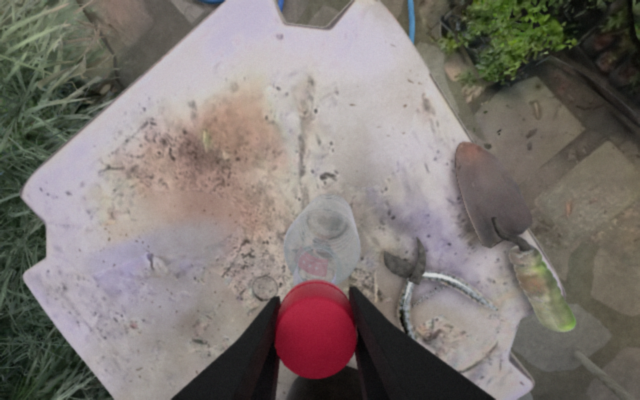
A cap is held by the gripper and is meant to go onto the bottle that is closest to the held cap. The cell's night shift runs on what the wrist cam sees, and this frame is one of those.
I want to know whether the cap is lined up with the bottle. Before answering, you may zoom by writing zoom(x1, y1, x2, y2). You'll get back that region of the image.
zoom(220, 220, 360, 360)
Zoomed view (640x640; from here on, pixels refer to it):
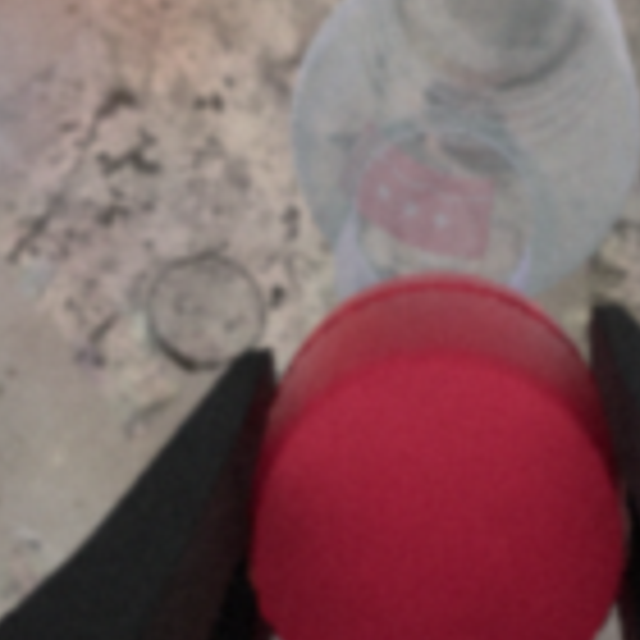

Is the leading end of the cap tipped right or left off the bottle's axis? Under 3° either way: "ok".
left

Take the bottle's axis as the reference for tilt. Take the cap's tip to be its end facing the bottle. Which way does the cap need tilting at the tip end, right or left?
Right

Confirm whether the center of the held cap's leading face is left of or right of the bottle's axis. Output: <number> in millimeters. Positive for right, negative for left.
4.3

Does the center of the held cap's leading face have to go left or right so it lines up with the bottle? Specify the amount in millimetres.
4.3 mm left

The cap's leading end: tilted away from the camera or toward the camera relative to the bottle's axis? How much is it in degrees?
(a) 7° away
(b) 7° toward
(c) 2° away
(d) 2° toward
a

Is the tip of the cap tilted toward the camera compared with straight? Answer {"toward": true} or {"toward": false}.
{"toward": false}

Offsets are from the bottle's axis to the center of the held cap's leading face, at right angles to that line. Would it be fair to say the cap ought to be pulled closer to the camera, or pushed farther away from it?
pushed

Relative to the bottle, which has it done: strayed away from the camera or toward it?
toward
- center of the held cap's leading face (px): (437, 434)
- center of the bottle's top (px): (430, 274)
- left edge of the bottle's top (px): (333, 253)
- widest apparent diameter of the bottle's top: 198 px
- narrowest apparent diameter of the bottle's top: 184 px
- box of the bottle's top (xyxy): [333, 180, 527, 366]
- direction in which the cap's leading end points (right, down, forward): [-0.02, -0.02, 1.00]
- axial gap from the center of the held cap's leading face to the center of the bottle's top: 33.9 mm
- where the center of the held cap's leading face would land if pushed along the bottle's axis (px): (465, 272)
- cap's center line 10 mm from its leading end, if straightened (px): (426, 504)
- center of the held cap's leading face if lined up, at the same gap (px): (391, 436)
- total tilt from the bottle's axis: 9°
